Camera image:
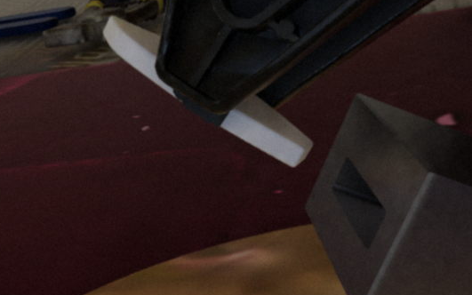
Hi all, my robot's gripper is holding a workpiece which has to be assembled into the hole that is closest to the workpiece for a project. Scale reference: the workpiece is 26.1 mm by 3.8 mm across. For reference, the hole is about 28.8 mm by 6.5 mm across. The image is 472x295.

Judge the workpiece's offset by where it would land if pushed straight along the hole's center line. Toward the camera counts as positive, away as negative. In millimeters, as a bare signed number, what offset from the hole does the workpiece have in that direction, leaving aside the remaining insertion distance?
-10.3

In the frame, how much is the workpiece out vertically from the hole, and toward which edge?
3.7 mm, toward the top edge

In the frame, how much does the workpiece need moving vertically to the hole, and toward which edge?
3.7 mm, toward the bottom edge

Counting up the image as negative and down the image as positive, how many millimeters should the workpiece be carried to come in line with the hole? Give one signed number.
+3.7 mm

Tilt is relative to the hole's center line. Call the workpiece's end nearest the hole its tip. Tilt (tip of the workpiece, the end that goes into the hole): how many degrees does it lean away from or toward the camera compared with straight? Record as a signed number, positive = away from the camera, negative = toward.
-24°

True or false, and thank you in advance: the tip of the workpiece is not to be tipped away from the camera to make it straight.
False

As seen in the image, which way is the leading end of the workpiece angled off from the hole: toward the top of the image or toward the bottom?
bottom
